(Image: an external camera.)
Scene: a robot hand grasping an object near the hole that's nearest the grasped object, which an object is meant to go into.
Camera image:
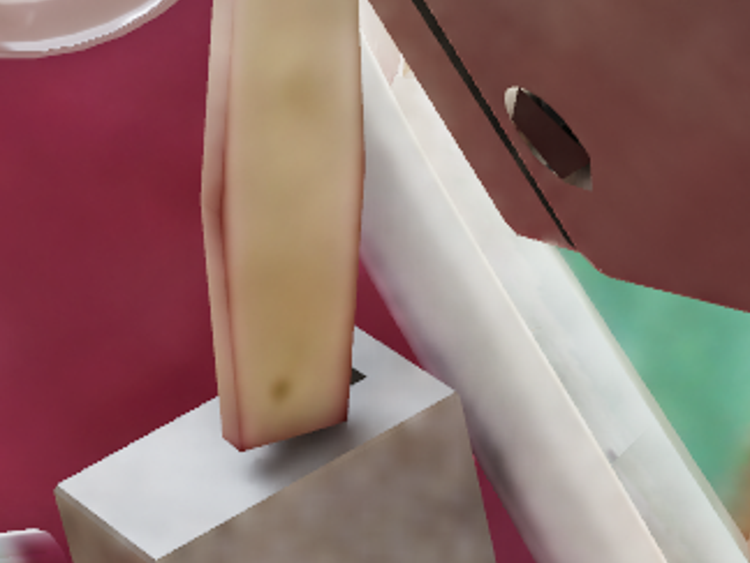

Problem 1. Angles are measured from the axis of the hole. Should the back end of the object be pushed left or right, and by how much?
Left, 13°
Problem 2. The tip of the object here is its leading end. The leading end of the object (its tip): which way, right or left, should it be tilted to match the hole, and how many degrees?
Right, 13°
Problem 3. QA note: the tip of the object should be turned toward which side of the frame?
Right
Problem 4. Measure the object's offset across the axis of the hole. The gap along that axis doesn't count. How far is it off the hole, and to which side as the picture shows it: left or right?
1.6 mm to the left
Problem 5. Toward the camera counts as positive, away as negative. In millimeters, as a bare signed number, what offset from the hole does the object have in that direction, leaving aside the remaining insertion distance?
6.6
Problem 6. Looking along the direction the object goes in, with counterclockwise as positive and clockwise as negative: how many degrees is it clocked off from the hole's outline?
-3°
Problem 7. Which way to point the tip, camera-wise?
Away from the camera.
